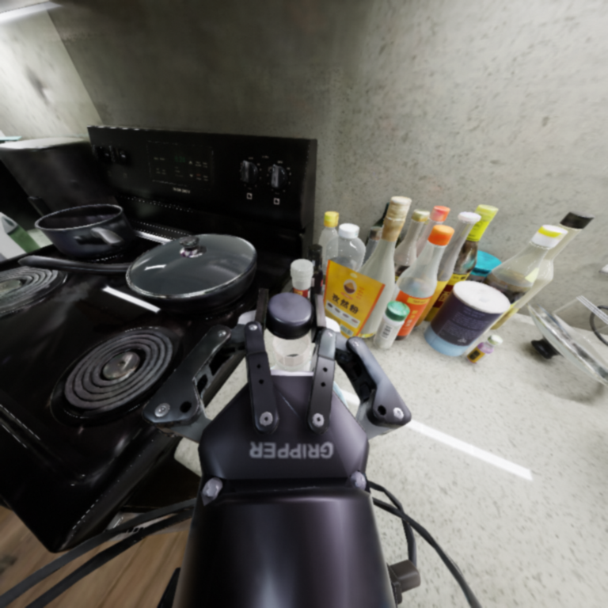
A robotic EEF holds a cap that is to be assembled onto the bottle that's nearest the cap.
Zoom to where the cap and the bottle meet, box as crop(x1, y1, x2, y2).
crop(240, 290, 340, 390)
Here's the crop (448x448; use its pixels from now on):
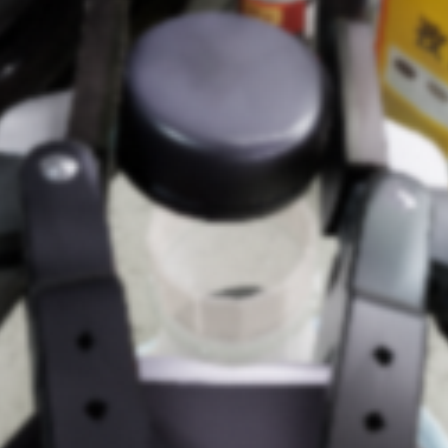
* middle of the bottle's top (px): [232, 231]
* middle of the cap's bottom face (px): [217, 139]
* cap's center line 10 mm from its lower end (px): [224, 104]
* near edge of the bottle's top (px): [236, 305]
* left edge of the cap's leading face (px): [109, 133]
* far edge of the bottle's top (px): [230, 166]
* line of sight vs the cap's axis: 43 deg
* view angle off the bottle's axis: 36 deg
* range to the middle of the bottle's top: 19.0 cm
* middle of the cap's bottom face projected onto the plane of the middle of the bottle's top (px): [221, 214]
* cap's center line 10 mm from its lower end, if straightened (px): [216, 104]

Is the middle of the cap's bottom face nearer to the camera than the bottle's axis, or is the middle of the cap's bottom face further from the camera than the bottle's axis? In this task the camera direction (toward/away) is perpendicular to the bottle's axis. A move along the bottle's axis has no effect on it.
further

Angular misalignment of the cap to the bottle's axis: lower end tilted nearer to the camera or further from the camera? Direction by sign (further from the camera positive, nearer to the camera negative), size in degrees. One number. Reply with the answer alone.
-1

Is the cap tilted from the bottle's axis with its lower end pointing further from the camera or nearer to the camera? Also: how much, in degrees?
1 deg nearer

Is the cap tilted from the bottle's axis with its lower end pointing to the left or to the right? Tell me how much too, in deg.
9 deg left

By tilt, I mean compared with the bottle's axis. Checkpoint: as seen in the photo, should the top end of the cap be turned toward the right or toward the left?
left
